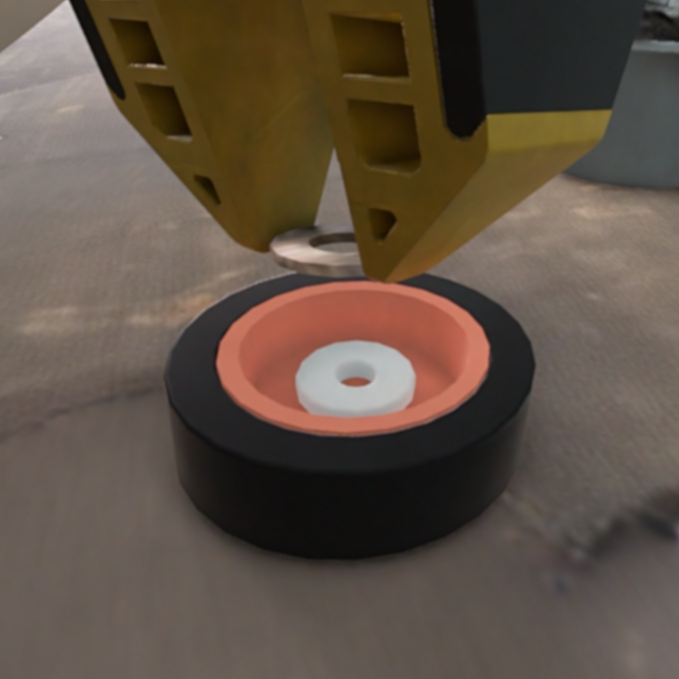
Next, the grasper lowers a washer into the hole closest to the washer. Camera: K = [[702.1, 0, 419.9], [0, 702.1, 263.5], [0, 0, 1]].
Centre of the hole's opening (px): (356, 343)
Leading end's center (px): (346, 253)
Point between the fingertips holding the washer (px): (336, 258)
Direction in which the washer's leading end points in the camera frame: [-0.02, 0.95, 0.31]
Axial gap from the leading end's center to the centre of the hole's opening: 21 mm
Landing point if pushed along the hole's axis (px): (344, 351)

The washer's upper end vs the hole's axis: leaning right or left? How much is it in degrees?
Left, 2°

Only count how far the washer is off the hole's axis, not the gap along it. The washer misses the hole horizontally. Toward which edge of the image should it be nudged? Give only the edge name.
right

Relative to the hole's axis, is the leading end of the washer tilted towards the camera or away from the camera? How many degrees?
Towards, 10°

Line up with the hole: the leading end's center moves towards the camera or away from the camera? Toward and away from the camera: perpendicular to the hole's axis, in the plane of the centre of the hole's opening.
Away
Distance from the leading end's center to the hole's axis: 4 mm
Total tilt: 10°
